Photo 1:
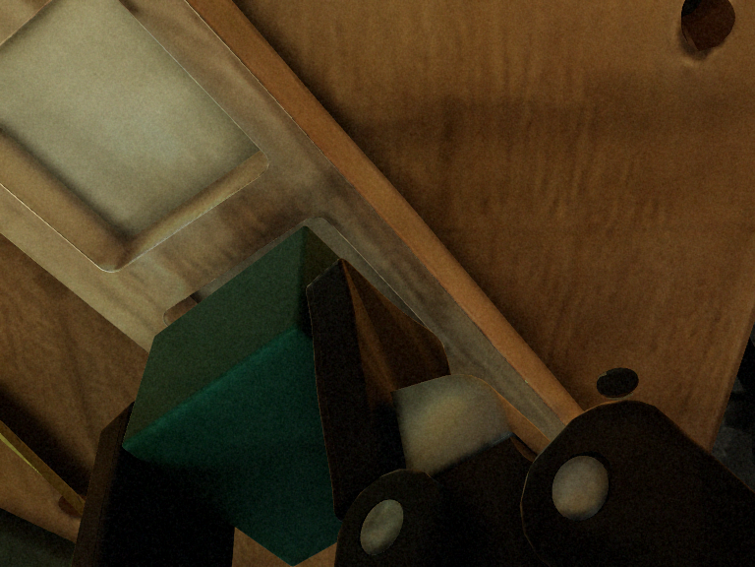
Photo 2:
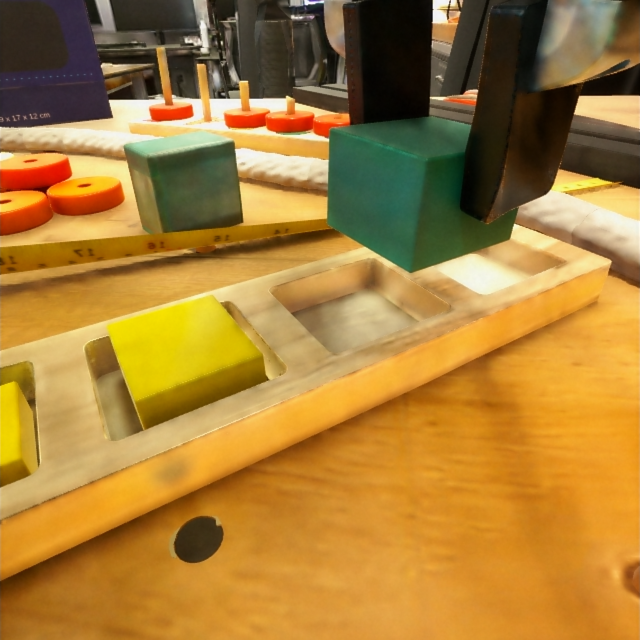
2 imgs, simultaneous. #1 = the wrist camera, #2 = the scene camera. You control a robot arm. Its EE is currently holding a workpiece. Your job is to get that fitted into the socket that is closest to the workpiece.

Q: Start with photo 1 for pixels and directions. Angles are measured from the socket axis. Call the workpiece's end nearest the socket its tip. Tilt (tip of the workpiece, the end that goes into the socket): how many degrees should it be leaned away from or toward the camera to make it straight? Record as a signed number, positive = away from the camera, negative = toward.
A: -2.3°
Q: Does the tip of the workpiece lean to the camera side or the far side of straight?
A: It leans to the far side, by 2.3°.
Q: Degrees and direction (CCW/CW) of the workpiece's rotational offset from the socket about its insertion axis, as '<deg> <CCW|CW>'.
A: 3.1 CCW
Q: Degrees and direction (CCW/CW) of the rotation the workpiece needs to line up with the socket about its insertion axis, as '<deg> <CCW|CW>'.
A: 3.1 CW
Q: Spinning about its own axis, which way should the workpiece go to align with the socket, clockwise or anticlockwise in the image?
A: It should go clockwise.
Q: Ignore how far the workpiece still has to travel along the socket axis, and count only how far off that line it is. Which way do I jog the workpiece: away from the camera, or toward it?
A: away
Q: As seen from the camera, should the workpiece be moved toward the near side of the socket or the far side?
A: far
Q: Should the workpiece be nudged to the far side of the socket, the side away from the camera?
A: Yes
